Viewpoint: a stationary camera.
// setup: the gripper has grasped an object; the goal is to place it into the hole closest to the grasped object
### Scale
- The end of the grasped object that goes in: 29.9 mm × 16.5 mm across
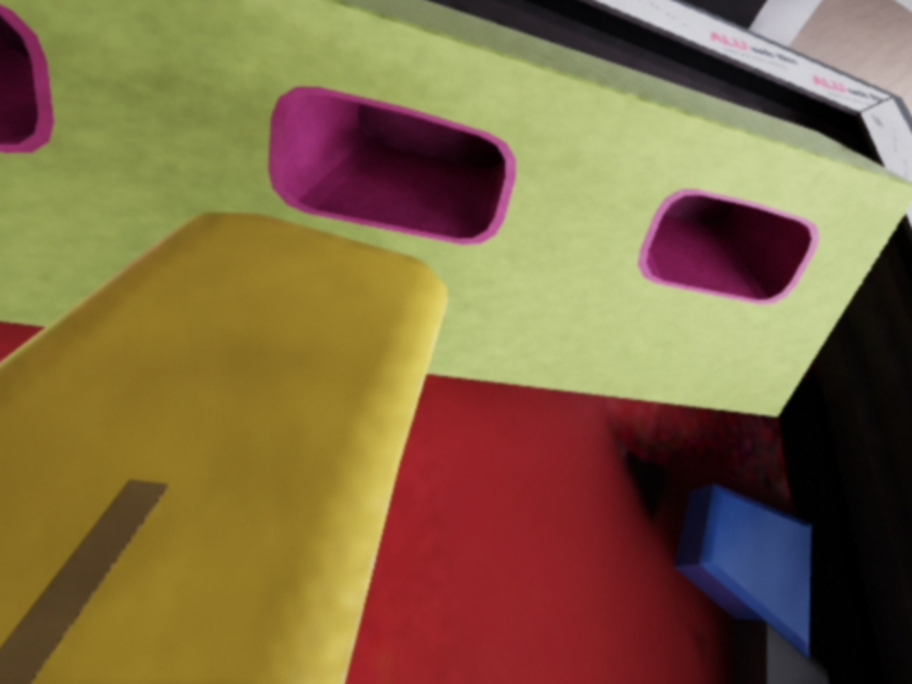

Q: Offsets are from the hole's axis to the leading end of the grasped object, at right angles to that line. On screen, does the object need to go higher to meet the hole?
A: Yes
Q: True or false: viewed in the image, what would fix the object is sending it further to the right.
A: True
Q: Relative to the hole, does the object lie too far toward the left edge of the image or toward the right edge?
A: It lies too far toward the left edge.
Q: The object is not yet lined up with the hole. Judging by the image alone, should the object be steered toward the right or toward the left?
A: Toward the right
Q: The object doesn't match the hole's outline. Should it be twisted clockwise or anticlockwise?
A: anticlockwise
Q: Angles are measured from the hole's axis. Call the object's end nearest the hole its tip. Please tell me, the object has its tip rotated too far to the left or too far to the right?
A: Too far to the right.
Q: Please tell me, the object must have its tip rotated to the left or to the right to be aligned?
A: To the left.
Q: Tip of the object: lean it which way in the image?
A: Left
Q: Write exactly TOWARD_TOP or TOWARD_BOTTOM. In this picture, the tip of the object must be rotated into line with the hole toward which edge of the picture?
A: TOWARD_BOTTOM
